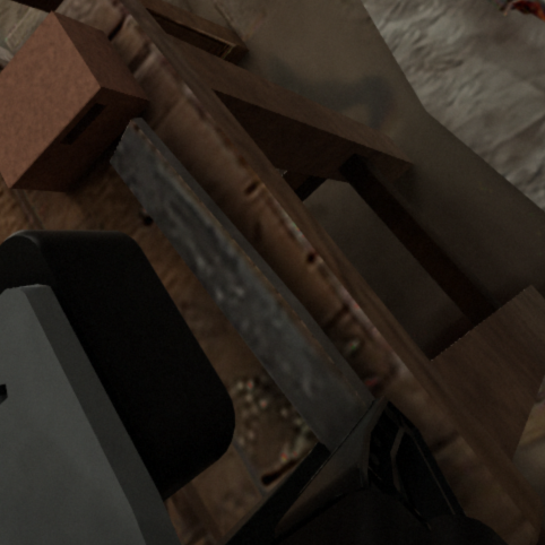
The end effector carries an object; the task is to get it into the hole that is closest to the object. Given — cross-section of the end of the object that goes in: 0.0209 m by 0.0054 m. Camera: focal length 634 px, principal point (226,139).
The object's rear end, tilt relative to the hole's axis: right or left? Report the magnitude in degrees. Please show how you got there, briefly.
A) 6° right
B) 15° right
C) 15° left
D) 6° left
Leading end at (124,137)
50 mm back along its center line: (208,244)
If it were straight, that would be at (195,251)
The difference has a component of 14.9 px right
At about 3.11 px/mm, that's 14.9 / 3.11 = 4.8 mm
Its rear end leans asin(4.8 / 50) = 6° that way, so its leading end points left
Final answer: A
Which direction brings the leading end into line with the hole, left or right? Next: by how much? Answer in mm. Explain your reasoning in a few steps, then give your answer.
Leading end at (124,137), hole at (83,124)
Gap along the axis ≈ 14.5 mm
Pushed straight in, it lands at (106,108)
Its miss has a component of 27.7 px right
Scale that way ≈ 2.77 px/mm
Offset = 27.7 / 2.77 = 10.0 mm
Final answer: Left, 10.0 mm
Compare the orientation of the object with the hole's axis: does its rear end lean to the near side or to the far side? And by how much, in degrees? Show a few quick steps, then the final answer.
If it were straight, the object would be seen about 60° from end-on
It's seen about 62° from end-on
Its rear end leans 62 - 60 = 2° to the far side, so its leading end points to the near side
Final answer: Far side, 2°
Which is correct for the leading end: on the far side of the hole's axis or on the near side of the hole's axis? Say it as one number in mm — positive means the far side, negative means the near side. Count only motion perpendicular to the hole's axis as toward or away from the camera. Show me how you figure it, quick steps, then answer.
Leading end at (124,137), hole at (83,124)
Gap along the axis ≈ 14.5 mm
Pushed straight in, it lands at (106,108)
Its miss has a component of 2.1 px to the near side
Scale that way ≈ 1.51 px/mm
Offset = 2.1 / 1.51 = 1.4 mm
Final answer: -1.4
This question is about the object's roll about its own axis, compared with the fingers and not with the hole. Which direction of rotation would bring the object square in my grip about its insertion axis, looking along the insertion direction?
Clockwise
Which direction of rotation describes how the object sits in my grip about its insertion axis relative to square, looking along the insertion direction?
Counterclockwise
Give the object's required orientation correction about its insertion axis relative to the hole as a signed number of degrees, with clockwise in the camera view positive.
14°
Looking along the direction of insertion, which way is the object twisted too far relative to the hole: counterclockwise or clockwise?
counterclockwise
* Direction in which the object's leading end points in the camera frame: [-0.61, -0.69, 0.38]
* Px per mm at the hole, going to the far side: 1.5
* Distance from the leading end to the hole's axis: 10.1 mm
